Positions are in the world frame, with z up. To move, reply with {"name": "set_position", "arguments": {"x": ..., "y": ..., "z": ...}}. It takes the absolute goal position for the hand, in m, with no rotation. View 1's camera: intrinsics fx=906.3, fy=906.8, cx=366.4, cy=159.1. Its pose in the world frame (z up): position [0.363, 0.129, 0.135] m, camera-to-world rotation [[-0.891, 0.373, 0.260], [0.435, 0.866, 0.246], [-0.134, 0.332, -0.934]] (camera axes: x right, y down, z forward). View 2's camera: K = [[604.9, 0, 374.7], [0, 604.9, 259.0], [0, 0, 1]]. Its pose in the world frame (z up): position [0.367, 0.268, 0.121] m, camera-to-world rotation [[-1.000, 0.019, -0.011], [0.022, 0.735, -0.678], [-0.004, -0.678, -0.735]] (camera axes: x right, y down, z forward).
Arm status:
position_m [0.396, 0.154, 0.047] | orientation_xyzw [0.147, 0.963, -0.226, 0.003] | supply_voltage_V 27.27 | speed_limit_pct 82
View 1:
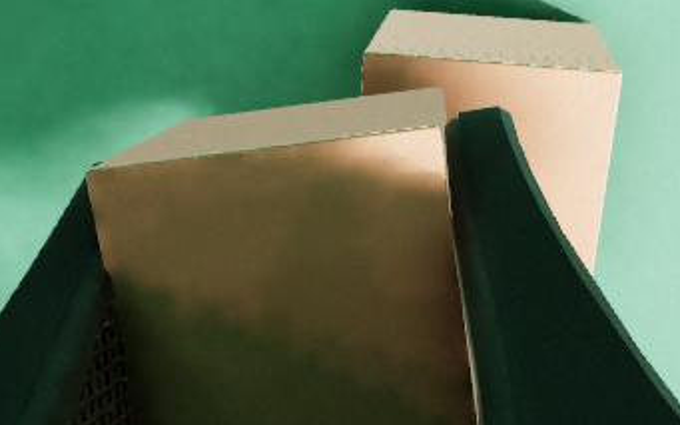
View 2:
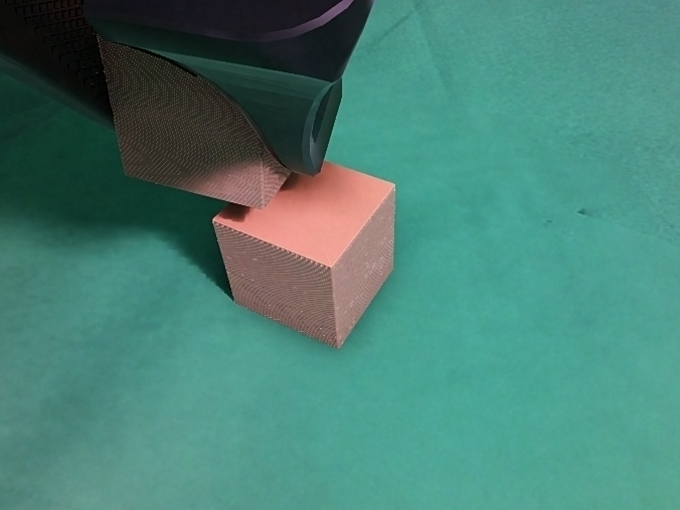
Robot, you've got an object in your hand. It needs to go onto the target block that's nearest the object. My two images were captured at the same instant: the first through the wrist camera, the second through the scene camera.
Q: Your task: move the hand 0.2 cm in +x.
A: {"name": "set_position", "arguments": {"x": 0.398, "y": 0.154, "z": 0.047}}
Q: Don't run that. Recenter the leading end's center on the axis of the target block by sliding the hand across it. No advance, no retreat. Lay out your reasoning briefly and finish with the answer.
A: Now at [0.396, 0.154, 0.047]
Move by [-0.017, 0.004, 0.000]
x: 0.396 - 0.017 = 0.379
y: 0.154 + 0.004 = 0.158
z: 0.047 + 0.000 = 0.047
Final answer: {"name": "set_position", "arguments": {"x": 0.379, "y": 0.158, "z": 0.047}}
